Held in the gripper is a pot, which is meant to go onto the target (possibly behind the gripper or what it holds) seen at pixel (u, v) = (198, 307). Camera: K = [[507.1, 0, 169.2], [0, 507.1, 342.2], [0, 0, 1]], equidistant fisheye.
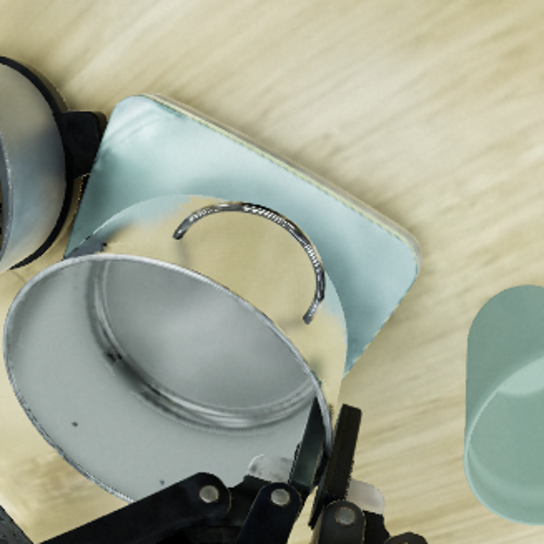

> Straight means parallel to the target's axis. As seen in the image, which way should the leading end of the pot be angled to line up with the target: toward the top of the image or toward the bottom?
bottom

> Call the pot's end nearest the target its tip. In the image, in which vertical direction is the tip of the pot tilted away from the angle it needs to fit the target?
Up

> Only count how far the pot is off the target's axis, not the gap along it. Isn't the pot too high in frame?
Yes

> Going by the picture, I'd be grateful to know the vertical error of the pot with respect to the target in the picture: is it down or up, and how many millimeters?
Up, 6 mm

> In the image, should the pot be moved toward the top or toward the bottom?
Bottom

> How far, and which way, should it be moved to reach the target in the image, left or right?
13 mm left

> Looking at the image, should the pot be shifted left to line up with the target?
Yes

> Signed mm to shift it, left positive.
13 mm
